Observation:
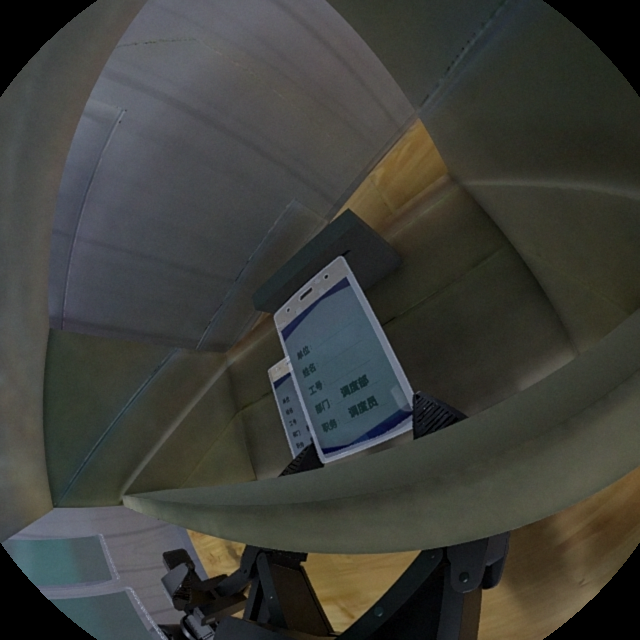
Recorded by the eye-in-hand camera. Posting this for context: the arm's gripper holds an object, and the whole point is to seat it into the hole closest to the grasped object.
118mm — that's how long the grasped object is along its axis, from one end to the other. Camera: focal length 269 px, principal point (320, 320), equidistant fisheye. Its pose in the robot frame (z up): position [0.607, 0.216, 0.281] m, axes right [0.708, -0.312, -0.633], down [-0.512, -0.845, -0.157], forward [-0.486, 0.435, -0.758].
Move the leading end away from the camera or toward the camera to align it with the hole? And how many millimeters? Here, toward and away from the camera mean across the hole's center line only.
9.3 mm away
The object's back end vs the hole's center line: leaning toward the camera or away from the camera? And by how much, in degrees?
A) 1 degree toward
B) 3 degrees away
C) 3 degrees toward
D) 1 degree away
C
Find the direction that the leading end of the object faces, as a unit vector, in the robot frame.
[-0.05, 1.00, -0.03]
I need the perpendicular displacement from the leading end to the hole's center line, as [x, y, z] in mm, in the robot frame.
[2.1, 0.0, -12.3]
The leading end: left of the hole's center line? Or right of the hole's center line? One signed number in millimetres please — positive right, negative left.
-8.3
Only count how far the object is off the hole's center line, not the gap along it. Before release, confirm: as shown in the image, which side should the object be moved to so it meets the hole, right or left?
Right
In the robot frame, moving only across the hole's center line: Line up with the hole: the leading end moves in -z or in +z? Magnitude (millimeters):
12.3 mm -z
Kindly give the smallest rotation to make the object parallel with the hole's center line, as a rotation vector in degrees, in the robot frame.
[2, 0, -3]
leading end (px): (303, 287)
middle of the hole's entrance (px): (312, 279)
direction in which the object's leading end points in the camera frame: [-0.33, -0.81, 0.48]
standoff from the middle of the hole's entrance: 10.3 mm
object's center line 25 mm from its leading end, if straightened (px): (314, 315)
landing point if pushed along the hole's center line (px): (299, 276)
